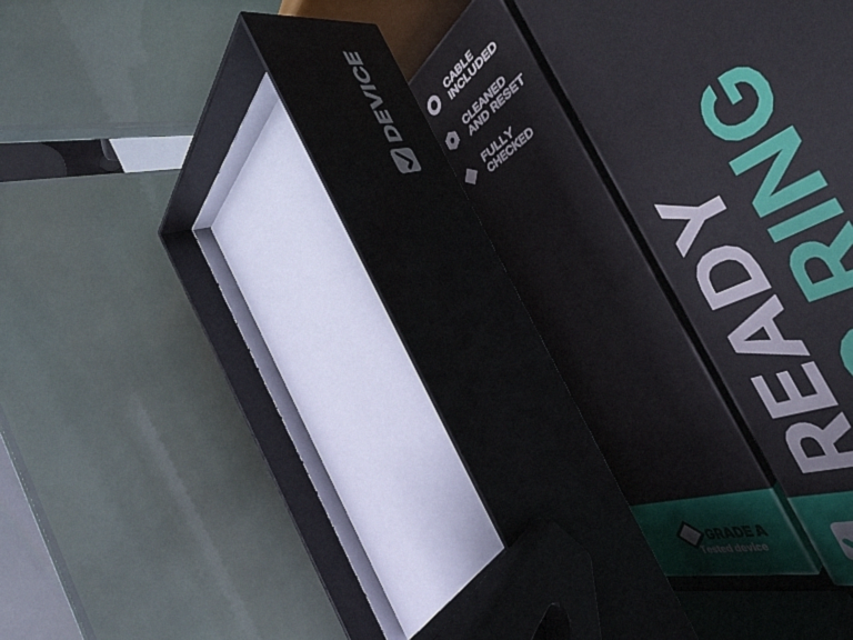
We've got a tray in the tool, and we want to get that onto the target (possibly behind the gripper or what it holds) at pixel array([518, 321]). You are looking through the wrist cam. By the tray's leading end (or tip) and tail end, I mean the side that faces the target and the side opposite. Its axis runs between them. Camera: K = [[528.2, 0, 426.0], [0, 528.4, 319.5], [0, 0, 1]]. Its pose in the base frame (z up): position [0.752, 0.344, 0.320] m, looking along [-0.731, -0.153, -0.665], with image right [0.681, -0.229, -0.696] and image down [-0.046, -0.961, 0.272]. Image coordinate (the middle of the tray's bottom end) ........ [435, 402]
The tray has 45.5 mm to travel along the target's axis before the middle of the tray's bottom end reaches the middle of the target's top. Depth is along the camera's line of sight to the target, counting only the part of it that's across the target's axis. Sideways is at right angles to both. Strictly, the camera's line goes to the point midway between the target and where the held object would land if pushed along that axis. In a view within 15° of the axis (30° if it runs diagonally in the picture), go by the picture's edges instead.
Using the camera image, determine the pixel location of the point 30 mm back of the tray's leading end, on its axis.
[360, 445]
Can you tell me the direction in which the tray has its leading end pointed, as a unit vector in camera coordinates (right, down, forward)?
[0.70, -0.30, 0.65]
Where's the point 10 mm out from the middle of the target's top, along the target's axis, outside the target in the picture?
[501, 329]
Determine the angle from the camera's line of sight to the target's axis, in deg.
39 deg
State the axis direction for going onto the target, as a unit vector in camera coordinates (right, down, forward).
[0.70, -0.27, 0.66]
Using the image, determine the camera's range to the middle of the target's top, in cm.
19.5 cm
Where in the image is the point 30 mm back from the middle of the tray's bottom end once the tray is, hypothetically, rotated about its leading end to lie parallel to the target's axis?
[360, 443]
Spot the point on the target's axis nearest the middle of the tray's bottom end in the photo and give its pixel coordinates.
[432, 362]
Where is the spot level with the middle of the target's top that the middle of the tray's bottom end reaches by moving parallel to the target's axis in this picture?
[518, 356]
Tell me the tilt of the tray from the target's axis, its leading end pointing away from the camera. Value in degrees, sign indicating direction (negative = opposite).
-1
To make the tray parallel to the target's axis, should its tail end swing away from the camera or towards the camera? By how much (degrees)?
Towards, 1 deg
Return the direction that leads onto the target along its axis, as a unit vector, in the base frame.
[0.00, 0.00, -1.00]
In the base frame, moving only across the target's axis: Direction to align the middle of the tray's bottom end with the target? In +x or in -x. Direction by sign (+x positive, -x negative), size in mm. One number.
+3
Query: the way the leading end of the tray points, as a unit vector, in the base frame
[0.01, 0.02, -1.00]
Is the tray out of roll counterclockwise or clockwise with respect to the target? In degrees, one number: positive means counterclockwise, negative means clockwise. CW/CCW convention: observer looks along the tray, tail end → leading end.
-1
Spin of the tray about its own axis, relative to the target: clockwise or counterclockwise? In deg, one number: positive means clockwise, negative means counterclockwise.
+1
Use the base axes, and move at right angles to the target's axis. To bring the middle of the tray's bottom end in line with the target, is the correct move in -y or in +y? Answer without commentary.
+y
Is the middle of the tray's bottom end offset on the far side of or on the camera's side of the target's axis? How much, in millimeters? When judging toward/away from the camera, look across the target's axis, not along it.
Far side, 8 mm
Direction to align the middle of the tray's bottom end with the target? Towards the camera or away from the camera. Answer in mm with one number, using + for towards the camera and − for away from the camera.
+8
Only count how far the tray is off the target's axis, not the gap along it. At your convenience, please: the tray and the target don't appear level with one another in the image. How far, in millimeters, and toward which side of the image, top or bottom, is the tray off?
Toward the bottom, 11 mm
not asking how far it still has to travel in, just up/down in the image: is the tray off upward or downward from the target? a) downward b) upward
a
